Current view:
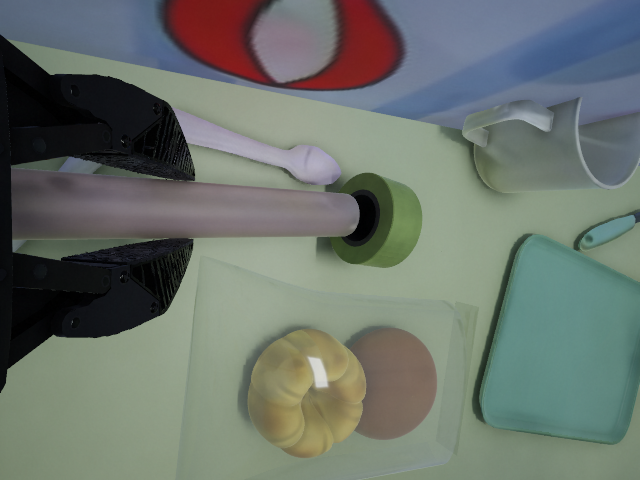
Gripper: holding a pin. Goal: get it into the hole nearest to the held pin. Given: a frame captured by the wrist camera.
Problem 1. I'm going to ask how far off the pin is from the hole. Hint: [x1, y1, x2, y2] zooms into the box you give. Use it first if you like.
[220, 90, 460, 330]
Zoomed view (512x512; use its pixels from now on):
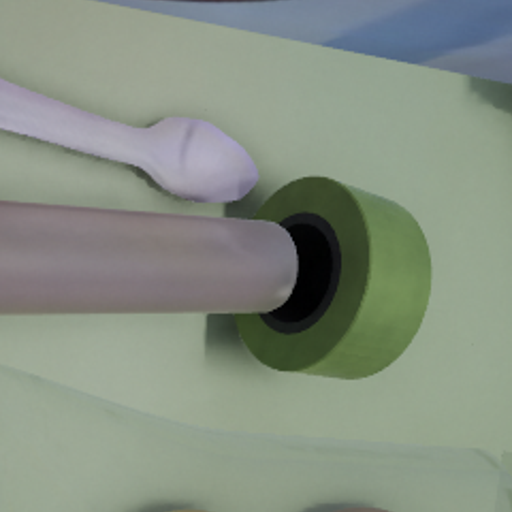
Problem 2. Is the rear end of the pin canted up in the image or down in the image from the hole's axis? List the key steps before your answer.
Leading end at (270, 267)
50 mm back along its center line: (140, 262)
If it were straight, that would be at (144, 237)
The difference has a component of 26.0 px down in the image
At about 3.41 px/mm, that's 26.0 / 3.41 = 7.6 mm
Its rear end leans asin(7.6 / 50) = 9° that way, so its leading end points up in the image
Answer: down
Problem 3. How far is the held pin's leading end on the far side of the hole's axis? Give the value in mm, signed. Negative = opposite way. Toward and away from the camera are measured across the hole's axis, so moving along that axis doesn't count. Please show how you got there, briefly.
Leading end at (270, 267), hole at (293, 273)
Gap along the axis ≈ 13.5 mm
Pushed straight in, it lands at (299, 274)
Its miss has a component of 5.5 px towards the camera
Scale that way ≈ 1.98 px/mm
Offset = 5.5 / 1.98 = 2.8 mm
Answer: -2.8
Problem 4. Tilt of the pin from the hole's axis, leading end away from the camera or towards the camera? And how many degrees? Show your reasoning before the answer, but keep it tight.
If it were straight, the pin would be seen about 49° from end-on
It's seen about 50° from end-on
Its rear end leans 50 - 49 = 1° away from the camera, so its leading end points towards the camera
Answer: 1° towards
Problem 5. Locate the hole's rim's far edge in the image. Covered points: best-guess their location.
(261, 265)
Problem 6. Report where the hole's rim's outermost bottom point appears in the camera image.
(281, 323)
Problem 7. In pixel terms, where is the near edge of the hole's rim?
(330, 281)
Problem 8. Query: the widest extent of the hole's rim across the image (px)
102
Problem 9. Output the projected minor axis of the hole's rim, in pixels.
70
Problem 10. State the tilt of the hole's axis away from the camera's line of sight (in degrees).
47
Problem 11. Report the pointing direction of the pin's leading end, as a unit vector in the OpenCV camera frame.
[0.81, -0.01, 0.59]
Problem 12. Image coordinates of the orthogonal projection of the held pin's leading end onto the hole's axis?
(264, 266)
